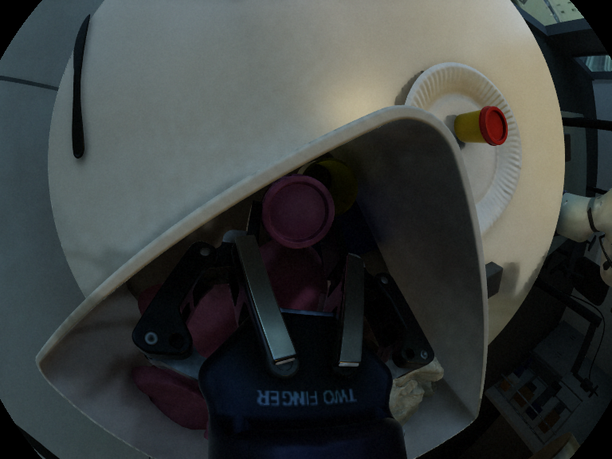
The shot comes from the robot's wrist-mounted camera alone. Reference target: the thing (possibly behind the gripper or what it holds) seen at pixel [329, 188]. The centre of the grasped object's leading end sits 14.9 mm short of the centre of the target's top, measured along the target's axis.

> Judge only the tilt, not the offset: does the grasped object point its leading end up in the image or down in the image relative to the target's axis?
Down
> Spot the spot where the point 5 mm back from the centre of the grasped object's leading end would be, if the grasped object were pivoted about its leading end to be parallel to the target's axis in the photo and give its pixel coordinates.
(297, 212)
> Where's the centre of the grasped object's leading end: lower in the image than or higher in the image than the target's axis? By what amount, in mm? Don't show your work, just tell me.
12 mm lower
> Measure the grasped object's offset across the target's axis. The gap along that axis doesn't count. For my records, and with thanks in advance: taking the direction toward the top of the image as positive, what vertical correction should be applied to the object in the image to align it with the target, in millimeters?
+12 mm
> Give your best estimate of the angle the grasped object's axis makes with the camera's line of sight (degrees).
14.0
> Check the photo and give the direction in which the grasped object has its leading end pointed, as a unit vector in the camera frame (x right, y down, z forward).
[-0.24, -0.21, 0.95]
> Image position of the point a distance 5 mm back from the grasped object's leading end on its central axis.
(298, 211)
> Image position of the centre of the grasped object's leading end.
(296, 210)
